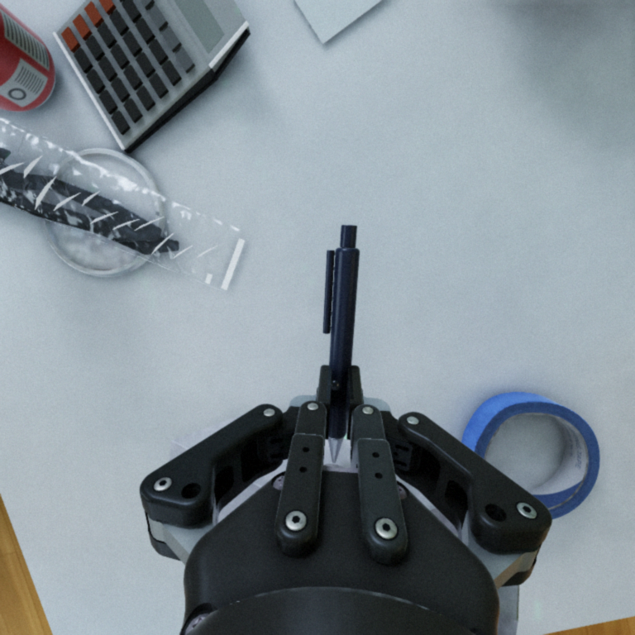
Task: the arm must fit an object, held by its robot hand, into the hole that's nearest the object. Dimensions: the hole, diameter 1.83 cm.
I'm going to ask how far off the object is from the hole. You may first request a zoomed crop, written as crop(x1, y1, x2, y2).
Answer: crop(280, 400, 400, 520)
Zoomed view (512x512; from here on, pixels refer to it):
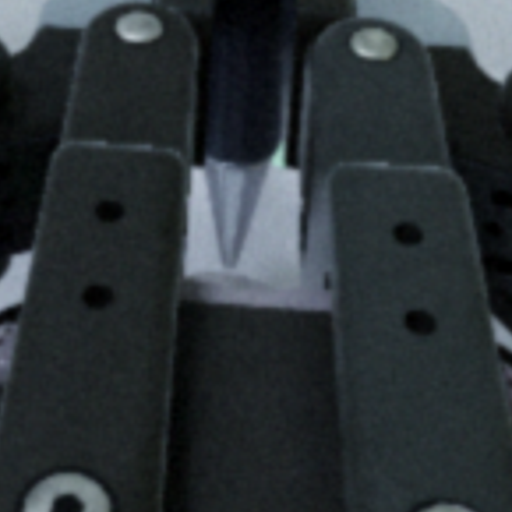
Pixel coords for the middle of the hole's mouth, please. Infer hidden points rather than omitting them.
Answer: [228, 306]
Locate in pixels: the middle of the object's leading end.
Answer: [229, 266]
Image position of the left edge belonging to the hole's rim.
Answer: [163, 296]
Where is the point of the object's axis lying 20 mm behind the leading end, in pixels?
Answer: [237, 140]
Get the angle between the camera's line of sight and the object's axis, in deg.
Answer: 53°
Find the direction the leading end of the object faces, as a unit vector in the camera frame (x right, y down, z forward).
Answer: [-0.04, 0.97, 0.25]
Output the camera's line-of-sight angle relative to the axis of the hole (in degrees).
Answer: 61°
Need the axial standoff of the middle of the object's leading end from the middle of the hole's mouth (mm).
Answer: 4 mm
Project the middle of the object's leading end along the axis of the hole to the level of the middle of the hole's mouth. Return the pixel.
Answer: [225, 295]
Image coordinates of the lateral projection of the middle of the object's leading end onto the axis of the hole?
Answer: [231, 276]
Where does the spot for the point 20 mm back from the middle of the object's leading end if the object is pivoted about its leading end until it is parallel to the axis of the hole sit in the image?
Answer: [244, 129]
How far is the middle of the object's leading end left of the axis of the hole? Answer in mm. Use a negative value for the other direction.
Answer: 1
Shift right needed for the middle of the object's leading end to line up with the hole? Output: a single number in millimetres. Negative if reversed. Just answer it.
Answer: 1
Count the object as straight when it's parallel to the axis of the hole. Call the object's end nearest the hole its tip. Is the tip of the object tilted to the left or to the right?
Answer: The tip is tilted to the right.
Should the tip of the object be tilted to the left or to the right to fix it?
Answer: The tip should be tilted to the left.
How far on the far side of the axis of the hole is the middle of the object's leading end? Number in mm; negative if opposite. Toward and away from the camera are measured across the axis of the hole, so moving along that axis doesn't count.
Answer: 3
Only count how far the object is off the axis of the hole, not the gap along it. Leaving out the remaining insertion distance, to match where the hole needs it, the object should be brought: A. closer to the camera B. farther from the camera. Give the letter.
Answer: A
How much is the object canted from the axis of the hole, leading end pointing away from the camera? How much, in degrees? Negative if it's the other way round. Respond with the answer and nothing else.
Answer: 10
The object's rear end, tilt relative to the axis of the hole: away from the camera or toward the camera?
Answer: Toward
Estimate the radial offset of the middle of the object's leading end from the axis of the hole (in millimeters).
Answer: 3 mm
